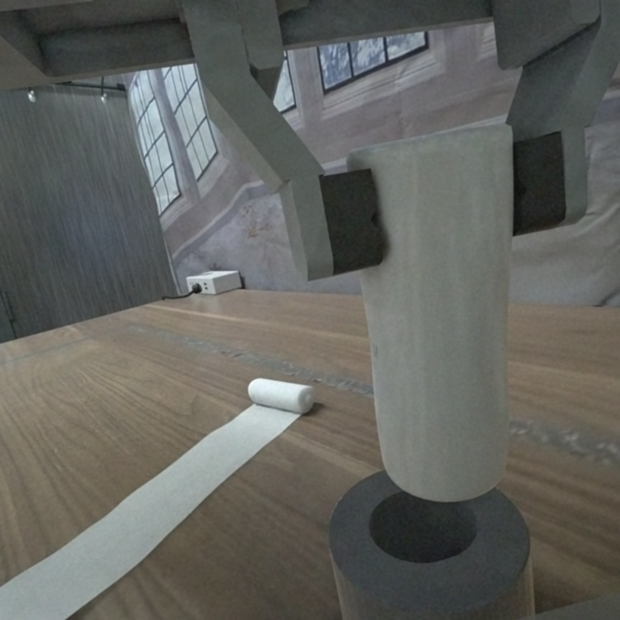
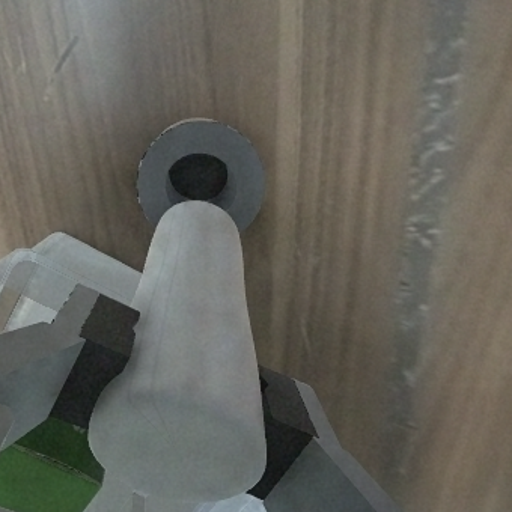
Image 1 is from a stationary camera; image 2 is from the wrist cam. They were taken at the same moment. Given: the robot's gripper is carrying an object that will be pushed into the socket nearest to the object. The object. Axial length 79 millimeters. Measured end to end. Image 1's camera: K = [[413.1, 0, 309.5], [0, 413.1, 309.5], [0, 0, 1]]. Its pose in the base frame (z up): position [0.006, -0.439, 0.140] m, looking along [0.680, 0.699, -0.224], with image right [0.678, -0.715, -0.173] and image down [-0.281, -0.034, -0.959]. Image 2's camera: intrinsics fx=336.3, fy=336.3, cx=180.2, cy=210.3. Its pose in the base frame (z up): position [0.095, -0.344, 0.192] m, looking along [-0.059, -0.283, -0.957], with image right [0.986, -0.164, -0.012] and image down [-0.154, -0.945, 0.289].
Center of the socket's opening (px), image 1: (421, 521)
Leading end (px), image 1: (442, 459)
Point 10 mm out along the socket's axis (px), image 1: (418, 493)
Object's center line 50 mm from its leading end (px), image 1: (432, 279)
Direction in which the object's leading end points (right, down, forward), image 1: [0.16, 0.92, 0.37]
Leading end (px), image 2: (198, 234)
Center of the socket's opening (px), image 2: (200, 187)
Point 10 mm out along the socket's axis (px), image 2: (201, 192)
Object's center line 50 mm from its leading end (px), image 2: (188, 330)
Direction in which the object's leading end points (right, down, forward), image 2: [0.09, -0.41, 0.91]
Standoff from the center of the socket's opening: 27.8 mm
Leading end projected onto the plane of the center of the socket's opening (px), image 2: (195, 213)
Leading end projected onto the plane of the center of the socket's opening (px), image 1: (452, 547)

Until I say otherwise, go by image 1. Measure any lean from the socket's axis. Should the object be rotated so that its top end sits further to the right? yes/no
no

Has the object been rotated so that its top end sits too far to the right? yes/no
yes

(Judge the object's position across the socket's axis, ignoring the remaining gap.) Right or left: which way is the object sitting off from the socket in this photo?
right

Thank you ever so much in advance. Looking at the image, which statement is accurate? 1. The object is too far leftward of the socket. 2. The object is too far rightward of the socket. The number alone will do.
2

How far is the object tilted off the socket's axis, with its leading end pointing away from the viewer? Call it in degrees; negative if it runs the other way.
+8

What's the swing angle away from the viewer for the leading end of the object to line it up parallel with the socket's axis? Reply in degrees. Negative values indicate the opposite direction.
-8

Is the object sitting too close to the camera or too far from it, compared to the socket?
Too close

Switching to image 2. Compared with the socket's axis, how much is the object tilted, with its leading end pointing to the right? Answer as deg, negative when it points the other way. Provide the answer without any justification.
+6

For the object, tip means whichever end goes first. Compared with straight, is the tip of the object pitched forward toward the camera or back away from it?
The tip is pitched forward toward the camera.

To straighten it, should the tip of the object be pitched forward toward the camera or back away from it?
The tip should be pitched back away from the camera.
